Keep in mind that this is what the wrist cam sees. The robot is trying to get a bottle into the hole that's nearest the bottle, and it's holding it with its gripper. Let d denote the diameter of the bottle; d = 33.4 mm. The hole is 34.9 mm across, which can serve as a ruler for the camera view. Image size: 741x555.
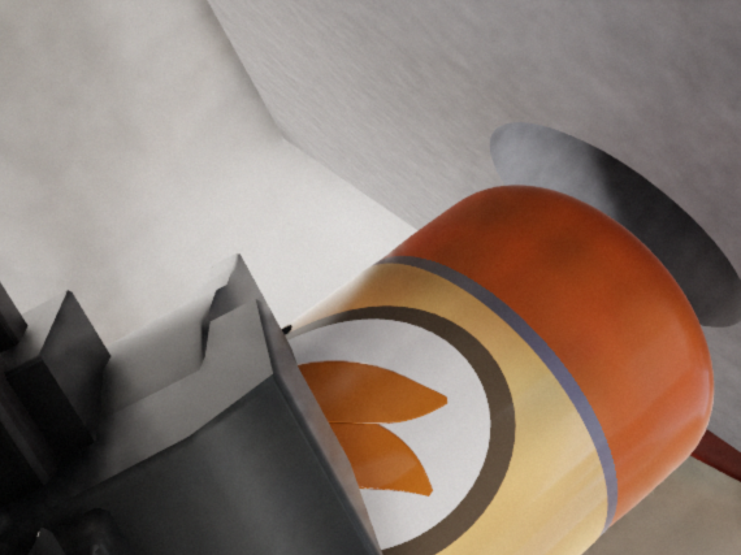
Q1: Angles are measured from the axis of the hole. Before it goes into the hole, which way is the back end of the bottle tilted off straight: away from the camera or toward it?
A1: The back end is tilted 20° toward the camera.
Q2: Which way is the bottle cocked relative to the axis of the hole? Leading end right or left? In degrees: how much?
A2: Right, 9°
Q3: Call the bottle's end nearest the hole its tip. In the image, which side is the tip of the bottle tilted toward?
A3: Right
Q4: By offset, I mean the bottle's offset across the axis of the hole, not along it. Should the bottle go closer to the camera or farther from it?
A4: Farther
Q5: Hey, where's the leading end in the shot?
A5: (585, 314)
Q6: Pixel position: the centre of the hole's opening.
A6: (610, 227)
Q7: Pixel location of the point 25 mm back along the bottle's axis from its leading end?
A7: (407, 458)
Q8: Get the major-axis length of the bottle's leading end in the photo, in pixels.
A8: 312 px
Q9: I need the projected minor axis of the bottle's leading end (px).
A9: 183 px
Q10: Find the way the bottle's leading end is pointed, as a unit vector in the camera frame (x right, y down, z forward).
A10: [0.77, -0.55, 0.33]
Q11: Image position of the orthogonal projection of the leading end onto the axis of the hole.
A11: (534, 317)
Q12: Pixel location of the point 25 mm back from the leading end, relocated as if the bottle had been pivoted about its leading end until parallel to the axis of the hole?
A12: (424, 503)
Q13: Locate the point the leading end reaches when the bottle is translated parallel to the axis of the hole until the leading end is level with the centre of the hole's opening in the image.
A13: (671, 212)
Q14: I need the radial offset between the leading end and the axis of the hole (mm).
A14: 14.8 mm
